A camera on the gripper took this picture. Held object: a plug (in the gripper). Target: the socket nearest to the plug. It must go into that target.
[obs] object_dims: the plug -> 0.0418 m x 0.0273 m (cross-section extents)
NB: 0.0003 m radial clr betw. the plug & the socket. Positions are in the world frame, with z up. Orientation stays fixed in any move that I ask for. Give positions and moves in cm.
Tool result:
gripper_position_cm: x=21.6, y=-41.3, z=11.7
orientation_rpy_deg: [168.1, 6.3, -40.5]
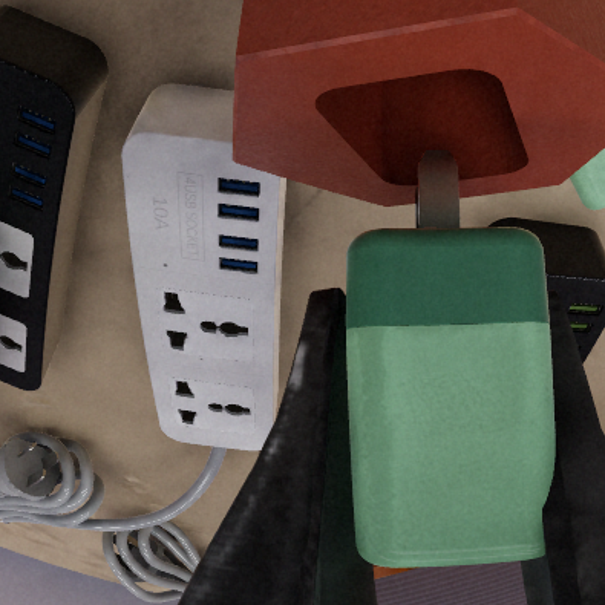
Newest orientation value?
[168.1, 6.3, -40.5]
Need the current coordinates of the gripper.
x=21.6, y=-41.3, z=11.7
